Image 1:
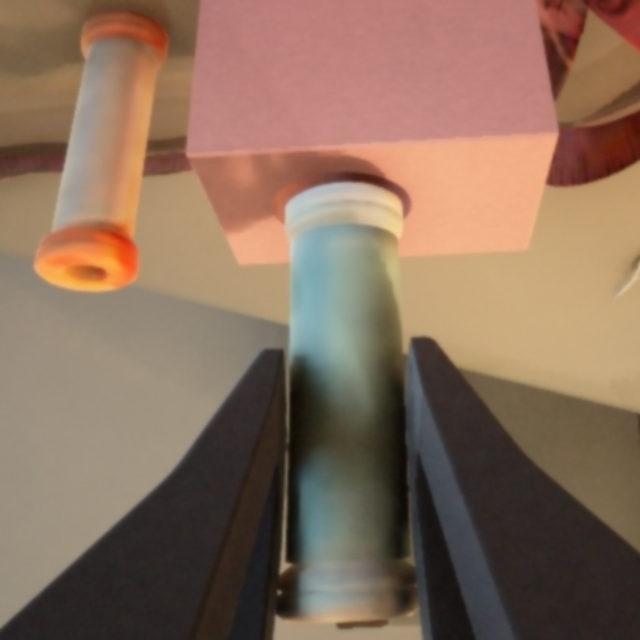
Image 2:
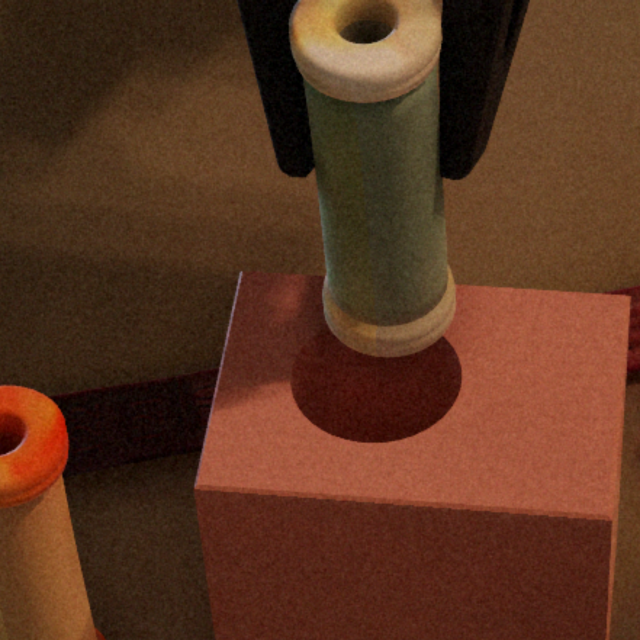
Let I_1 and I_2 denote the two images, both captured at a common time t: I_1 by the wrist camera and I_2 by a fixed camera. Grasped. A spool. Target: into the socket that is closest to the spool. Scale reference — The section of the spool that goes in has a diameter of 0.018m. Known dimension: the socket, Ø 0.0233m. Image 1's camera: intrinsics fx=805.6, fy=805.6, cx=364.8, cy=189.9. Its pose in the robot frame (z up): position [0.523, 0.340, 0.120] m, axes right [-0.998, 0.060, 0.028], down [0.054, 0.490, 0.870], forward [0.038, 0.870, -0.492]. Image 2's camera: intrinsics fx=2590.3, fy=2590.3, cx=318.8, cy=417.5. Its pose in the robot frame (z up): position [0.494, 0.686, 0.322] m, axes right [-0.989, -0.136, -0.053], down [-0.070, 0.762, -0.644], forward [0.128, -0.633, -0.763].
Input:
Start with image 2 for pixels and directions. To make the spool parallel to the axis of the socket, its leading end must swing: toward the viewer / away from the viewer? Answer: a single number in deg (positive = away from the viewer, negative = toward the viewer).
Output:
-5

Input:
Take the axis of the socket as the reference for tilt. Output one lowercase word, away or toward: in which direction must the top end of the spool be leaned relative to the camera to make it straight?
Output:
away

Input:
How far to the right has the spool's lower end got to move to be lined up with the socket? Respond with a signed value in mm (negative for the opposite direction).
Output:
-2.4

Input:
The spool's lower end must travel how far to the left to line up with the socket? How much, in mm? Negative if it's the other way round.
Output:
2.4

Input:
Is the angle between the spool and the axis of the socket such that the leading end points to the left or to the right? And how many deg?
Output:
Right, 1°

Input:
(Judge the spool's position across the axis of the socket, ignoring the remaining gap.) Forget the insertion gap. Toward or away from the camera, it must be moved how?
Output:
Toward the camera

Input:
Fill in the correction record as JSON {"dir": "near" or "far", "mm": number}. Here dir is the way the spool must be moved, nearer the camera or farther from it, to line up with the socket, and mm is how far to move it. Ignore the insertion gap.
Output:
{"dir": "near", "mm": 8.6}
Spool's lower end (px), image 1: (343, 203)
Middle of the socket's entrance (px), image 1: (341, 207)
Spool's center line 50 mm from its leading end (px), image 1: (348, 558)
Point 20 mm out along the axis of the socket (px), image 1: (343, 321)
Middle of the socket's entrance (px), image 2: (376, 377)
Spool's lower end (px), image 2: (390, 308)
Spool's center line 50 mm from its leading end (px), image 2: (368, 57)
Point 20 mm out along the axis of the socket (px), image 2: (370, 276)
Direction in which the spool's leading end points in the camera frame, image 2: [0.07, 0.58, 0.81]
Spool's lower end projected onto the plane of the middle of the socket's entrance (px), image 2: (391, 329)
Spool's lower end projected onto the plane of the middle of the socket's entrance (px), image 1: (343, 180)
